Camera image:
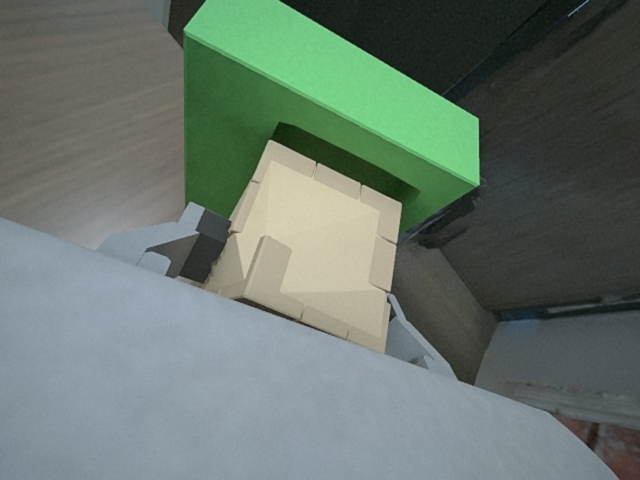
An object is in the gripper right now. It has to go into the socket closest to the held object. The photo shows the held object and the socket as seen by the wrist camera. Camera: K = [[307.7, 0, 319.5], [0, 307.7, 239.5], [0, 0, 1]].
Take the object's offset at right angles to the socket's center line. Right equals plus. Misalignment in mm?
-3.6 mm
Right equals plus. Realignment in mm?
3.6 mm
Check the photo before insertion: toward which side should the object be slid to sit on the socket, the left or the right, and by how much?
The right, 3.6 mm
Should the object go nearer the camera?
Yes
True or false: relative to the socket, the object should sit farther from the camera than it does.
False
